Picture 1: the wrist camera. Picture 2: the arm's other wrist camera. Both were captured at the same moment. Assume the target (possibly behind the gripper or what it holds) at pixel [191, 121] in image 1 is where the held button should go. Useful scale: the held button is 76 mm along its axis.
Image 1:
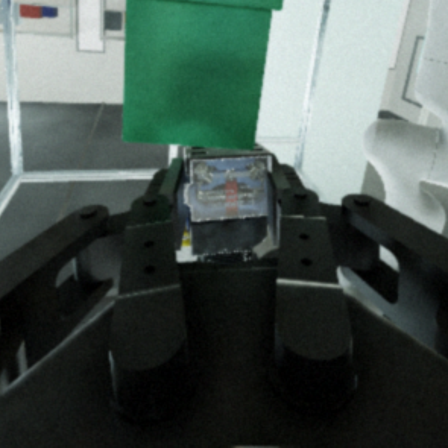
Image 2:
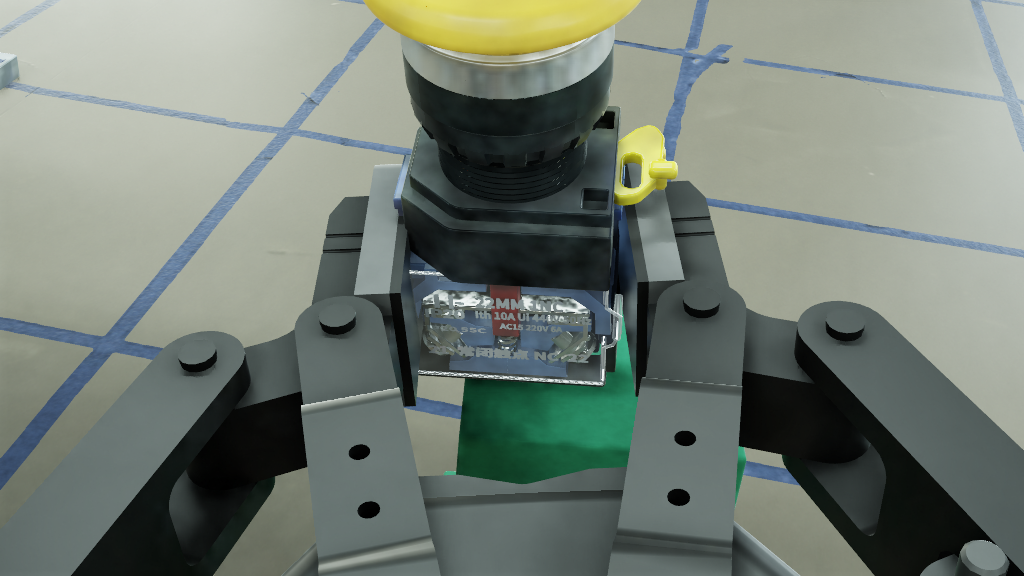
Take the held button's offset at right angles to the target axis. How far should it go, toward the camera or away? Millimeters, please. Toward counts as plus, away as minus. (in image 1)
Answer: -3.7 mm
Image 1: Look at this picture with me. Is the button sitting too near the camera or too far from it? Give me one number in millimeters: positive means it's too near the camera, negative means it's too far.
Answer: +3.7 mm
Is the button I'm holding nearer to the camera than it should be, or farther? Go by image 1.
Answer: It's nearer than it should be.
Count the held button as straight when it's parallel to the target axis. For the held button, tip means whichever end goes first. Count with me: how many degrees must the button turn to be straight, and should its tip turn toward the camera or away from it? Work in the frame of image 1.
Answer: 14 degrees, toward the camera.
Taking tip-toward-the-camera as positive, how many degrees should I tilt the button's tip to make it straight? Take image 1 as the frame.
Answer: 14 degrees
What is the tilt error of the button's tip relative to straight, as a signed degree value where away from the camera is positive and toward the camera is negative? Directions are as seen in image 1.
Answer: +14°
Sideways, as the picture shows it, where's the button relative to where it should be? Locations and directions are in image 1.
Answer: Too far right
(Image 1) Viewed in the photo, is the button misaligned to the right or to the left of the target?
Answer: Right
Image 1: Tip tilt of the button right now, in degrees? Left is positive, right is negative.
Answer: +7°
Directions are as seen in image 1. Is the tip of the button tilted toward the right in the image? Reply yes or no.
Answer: no
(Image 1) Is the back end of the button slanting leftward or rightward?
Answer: It slants rightward.
